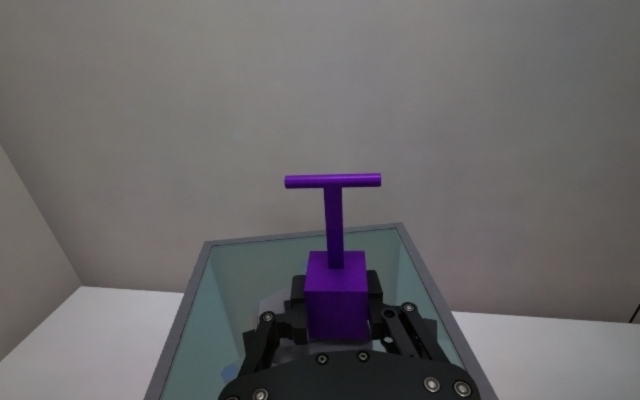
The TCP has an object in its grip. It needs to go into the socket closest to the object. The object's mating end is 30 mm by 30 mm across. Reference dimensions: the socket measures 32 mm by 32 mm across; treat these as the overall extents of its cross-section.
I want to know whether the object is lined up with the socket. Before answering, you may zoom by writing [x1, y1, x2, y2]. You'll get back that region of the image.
[260, 110, 550, 400]
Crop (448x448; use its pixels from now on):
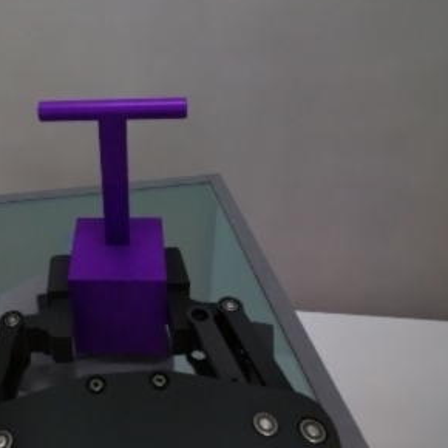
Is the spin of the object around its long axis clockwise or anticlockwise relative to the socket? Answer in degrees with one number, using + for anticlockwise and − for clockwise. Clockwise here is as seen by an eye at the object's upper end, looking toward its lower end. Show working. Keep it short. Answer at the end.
Across its lower end, its midline runs from (79, 317) to (163, 318)
Matched to the socket, that would run from (79, 323) to (162, 313)
So it's rolled about 10° clockwise
Final answer: -10
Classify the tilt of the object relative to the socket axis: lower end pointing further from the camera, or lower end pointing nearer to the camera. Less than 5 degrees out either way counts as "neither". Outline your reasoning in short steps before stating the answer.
Lower end at (121, 318)
50 mm back along its center line: (115, 206)
If it were straight, that would be at (115, 207)
The difference has a component of 1.4 px further from the camera
At about 2.0 px/mm, that's 1.4 / 2.0 = 0.7 mm
Its upper end leans asin(0.7 / 50) = 1° that way, so its lower end points nearer to the camera
Final answer: neither
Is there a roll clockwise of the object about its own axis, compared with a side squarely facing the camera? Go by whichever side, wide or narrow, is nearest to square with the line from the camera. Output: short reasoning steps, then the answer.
Across its lower end, its midline runs from (79, 317) to (163, 318)
Square to the camera, that would run from (79, 319) to (162, 316)
So it's rolled about 3° clockwise
Final answer: yes
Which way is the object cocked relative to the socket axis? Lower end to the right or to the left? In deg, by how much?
0 degrees
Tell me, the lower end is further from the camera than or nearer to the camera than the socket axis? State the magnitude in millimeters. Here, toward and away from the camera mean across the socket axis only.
nearer, 3.8 mm
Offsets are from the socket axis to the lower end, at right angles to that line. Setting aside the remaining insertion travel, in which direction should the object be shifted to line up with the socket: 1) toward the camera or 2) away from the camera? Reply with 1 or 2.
2
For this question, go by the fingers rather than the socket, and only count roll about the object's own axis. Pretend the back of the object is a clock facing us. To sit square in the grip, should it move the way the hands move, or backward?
It should move backward, 6°.
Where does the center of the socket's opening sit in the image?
(79, 322)
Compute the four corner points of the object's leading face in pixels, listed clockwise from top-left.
(83, 286), (161, 287), (165, 355), (75, 353)
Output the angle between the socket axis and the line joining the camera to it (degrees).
40 degrees
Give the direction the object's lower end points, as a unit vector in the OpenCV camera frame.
[0.06, 0.87, 0.49]
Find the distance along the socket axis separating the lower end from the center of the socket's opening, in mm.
4.6 mm
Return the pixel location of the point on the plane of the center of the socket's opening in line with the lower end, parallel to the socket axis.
(121, 326)
